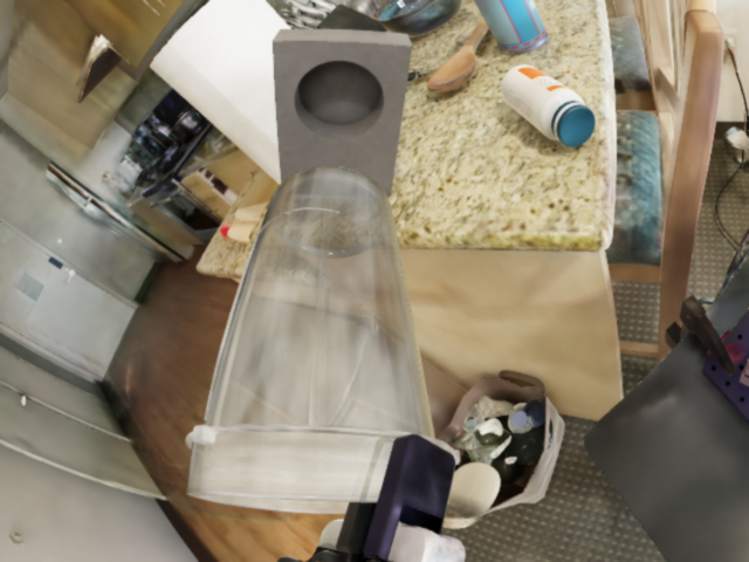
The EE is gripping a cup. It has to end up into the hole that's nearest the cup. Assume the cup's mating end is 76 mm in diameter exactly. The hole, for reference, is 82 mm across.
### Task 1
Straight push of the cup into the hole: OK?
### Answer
No. Swing the cup's rear end 2 degrees toward the viewer, pivoting on its leading end. Shift the cup 4 mm away from the viewer. Then push it straight in.
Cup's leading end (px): (330, 212)
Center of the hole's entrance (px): (338, 101)
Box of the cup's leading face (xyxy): [271, 164, 390, 251]
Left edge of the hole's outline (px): (294, 99)
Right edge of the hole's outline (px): (383, 105)
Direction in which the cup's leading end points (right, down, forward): [-0.03, -0.80, 0.59]
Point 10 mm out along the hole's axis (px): (338, 106)
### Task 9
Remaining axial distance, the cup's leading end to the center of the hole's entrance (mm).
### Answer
Can't tell exactly from this far: about 148 to 186 mm. A closer look would settle it.
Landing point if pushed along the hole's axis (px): (339, 98)
